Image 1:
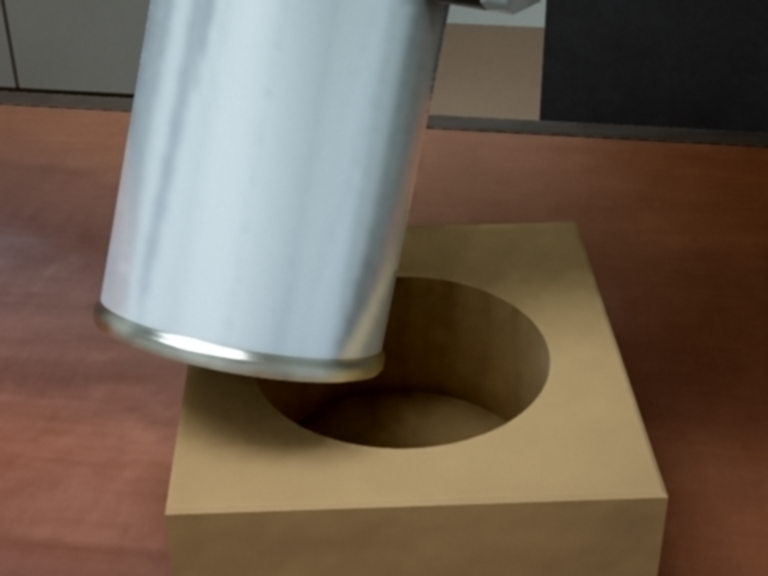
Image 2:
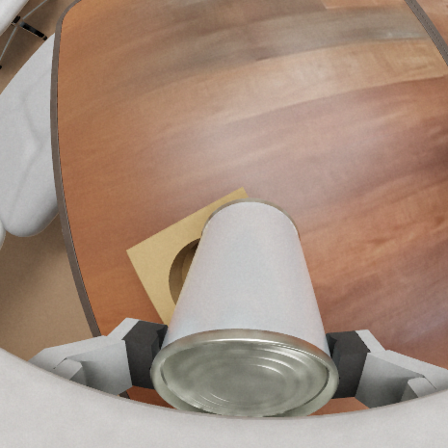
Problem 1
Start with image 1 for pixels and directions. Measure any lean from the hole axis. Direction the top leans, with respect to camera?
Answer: Away from the camera.
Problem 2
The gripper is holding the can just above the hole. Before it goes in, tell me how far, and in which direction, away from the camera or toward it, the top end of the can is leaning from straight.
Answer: 24 degrees, away from the camera
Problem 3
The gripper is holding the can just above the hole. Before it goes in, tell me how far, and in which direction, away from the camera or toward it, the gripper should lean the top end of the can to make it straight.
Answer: 24 degrees, toward the camera
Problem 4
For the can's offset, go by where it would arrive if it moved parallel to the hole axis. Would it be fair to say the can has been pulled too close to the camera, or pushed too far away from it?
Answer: pulled
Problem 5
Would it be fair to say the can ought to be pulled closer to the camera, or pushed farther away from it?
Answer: pushed
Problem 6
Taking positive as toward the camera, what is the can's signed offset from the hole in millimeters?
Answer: +11.3 mm
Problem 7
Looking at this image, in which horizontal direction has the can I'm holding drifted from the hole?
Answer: To the left.
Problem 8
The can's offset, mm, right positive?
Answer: -30.6 mm
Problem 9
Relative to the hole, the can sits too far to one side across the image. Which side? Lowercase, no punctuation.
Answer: left
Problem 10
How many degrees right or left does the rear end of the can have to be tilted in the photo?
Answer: 13° left.
